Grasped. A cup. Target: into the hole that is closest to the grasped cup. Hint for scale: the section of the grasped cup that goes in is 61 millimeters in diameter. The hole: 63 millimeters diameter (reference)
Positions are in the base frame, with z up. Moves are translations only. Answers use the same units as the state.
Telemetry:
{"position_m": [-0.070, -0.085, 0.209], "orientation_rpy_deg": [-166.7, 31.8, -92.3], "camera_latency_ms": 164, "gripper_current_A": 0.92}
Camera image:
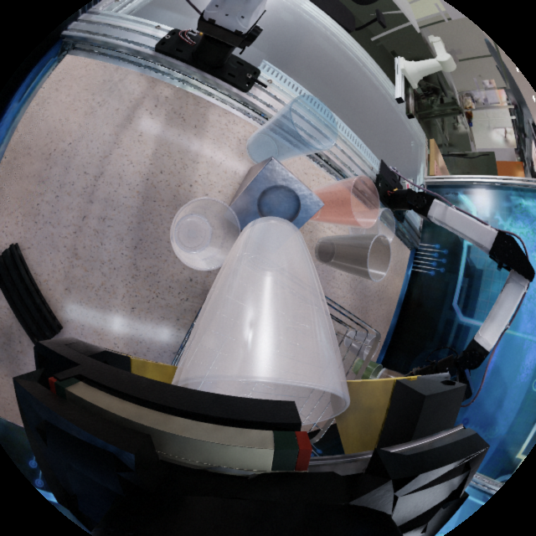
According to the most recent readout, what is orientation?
[-166.7, 31.8, -92.3]
